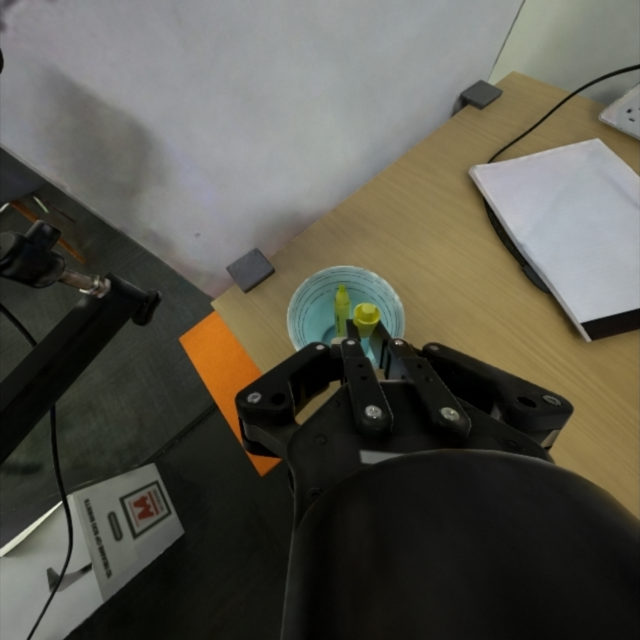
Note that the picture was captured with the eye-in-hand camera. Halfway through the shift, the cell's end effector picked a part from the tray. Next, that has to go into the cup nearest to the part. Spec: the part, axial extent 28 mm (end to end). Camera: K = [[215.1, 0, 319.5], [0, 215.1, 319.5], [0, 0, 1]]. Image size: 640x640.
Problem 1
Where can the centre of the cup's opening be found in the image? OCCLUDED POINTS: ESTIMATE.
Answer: [344, 316]
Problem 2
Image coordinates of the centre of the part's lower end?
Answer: [362, 330]
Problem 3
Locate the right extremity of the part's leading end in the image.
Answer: [372, 331]
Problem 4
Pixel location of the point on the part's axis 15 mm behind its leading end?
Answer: [365, 319]
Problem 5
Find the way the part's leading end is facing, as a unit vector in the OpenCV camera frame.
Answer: [0.01, 0.56, 0.83]
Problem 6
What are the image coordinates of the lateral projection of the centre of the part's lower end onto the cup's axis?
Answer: [344, 314]
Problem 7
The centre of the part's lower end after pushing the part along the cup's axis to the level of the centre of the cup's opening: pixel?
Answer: [362, 331]
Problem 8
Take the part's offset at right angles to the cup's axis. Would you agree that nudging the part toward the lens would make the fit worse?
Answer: Yes
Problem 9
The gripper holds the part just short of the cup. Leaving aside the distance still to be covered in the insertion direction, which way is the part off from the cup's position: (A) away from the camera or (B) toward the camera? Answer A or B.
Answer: B
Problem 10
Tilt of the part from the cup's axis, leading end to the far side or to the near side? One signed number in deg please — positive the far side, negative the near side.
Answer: -16.4
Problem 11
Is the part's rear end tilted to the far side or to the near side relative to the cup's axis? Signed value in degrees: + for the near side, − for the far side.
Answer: -16.4
